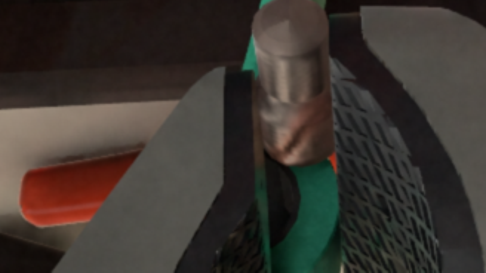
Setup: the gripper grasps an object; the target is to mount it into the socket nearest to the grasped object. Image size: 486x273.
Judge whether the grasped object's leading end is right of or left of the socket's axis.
right
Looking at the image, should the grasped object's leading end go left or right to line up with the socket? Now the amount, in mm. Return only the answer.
7.7 mm left
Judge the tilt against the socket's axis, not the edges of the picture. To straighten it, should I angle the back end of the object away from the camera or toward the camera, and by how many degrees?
Toward the camera, 6 degrees
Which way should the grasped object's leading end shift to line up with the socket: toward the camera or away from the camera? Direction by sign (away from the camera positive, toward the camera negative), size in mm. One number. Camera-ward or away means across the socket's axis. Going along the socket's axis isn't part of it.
-5.6
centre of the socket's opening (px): (240, 200)
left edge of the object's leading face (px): (261, 143)
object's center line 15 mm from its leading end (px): (293, 53)
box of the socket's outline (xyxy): [186, 151, 293, 252]
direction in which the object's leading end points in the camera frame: [0.00, 0.63, 0.78]
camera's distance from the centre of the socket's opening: 10.8 cm
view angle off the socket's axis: 23 deg
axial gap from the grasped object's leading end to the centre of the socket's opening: 0.8 mm
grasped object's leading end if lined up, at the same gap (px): (239, 197)
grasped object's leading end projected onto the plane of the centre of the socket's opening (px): (302, 139)
